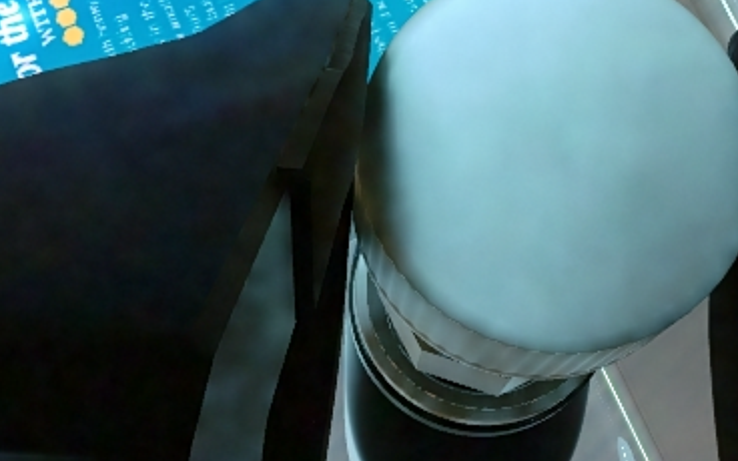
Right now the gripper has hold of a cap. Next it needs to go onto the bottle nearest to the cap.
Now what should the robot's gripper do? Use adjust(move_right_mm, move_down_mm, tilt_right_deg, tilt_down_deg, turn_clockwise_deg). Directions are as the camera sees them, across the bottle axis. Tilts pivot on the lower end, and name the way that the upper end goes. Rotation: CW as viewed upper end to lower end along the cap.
adjust(0.2, -1.6, 0, -3, 0)
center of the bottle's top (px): (499, 260)
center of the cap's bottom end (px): (534, 195)
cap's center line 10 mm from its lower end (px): (551, 165)
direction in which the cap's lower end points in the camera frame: [-0.08, 0.28, 0.96]
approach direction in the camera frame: [-0.08, 0.33, 0.94]
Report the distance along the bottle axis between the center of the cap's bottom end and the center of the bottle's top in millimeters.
Hard to tell when looking along the axis: probably 19 to 34 mm. A side view would settle it.
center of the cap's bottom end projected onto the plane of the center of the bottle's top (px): (497, 275)
